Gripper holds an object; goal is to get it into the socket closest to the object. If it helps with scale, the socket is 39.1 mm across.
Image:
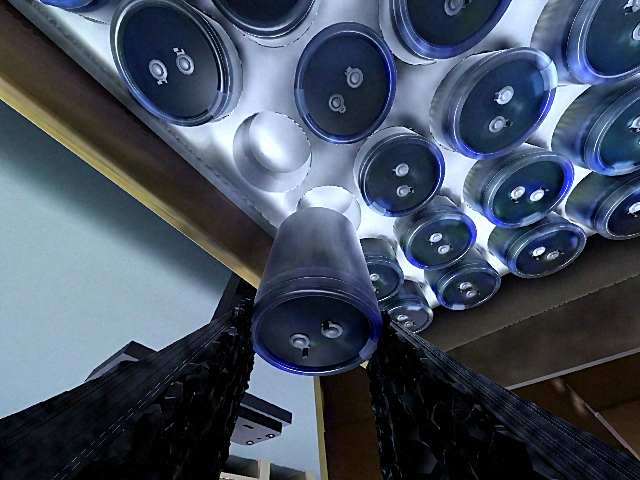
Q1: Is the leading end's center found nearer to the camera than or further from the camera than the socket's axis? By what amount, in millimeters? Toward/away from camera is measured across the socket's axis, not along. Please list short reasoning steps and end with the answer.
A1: Leading end at [317, 244], socket at [328, 217]
Gap along the axis ≈ 33.4 mm
Pushed straight in, it lands at [317, 211]
Its miss has a component of 6.8 px nearer to the camera
Scale that way ≈ 1.52 px/mm
Offset = 6.8 / 1.52 = 4.5 mm
=> Nearer, 4.5 mm
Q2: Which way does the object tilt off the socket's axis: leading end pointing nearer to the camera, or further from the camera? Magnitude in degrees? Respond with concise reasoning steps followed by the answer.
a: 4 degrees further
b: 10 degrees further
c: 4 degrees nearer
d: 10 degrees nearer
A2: Leading end at [317, 244]
50 mm back along its center line: [315, 339]
If it were straight, that would be at [317, 346]
The difference has a component of 6.7 px nearer to the camera
At about 2.08 px/mm, that's 6.7 / 2.08 = 3.2 mm
Its back end leans asin(3.2 / 50) = 4° that way, so its leading end points further from the camera
=> a
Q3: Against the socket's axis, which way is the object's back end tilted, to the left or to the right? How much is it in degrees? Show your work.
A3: Leading end at [317, 244]
50 mm back along its center line: [315, 339]
If it were straight, that would be at [317, 346]
The difference has a component of 1.1 px to the left
At about 3.58 px/mm, that's 1.1 / 3.58 = 0.3 mm
Its back end leans asin(0.3 / 50) = 0° that way
=> 0 degrees
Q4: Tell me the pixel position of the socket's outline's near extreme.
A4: [327, 185]
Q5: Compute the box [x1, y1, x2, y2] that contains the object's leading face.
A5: [275, 205, 358, 276]
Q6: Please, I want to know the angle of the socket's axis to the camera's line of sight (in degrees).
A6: 29 degrees
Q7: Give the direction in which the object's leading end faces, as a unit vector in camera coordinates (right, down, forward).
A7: [0.00, -0.51, 0.86]
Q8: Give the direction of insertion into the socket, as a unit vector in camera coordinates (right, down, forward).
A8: [-0.01, -0.56, 0.83]
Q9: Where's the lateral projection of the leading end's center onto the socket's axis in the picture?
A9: [330, 251]
